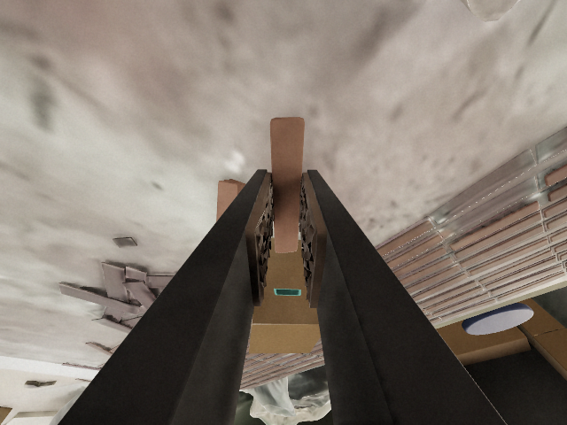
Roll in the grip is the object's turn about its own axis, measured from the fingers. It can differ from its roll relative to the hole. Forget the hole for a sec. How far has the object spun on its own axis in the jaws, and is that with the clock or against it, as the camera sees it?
8.6 degrees against the clock
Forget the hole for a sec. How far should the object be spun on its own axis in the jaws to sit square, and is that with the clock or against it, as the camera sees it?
8.6 degrees with the clock
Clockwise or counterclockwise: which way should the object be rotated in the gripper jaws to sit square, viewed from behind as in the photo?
Clockwise
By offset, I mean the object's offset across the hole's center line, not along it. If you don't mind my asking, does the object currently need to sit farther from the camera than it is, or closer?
closer
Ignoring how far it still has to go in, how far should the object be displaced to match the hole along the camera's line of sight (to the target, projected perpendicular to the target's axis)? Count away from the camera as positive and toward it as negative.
-2 mm
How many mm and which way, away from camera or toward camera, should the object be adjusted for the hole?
2 mm toward the camera.
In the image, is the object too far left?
Yes
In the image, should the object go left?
No
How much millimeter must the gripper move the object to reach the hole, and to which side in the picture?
7 mm to the right
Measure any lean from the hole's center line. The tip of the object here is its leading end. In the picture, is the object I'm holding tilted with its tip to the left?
No
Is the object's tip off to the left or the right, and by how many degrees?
The right, 9.1°
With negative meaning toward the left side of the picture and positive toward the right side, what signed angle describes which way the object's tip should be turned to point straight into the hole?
-9.1°
